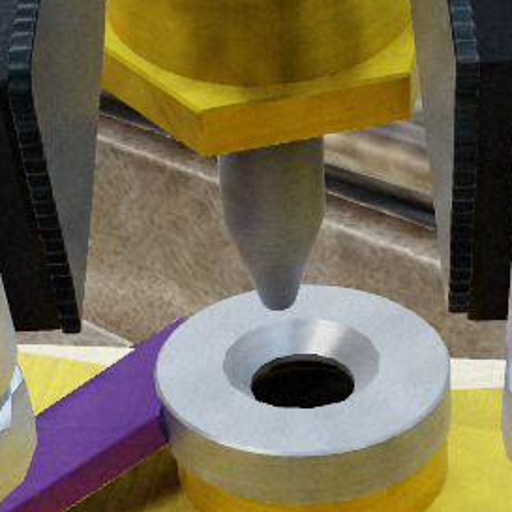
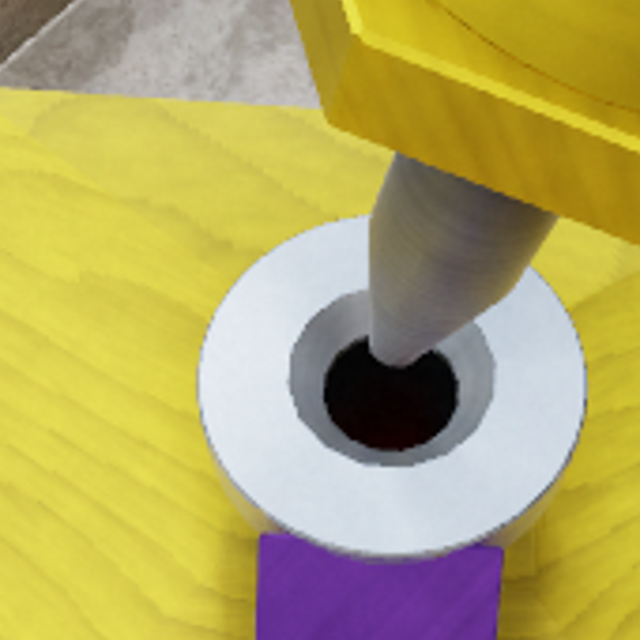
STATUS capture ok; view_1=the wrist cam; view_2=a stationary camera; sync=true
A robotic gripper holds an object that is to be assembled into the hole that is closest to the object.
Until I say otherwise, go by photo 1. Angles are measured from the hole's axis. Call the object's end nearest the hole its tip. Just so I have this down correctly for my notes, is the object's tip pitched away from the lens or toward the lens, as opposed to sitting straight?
Away
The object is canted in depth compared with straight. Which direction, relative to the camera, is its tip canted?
Away from the camera
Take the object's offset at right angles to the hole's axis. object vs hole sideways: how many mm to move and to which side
1.9 mm, right
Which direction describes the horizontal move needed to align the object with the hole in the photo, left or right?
Right
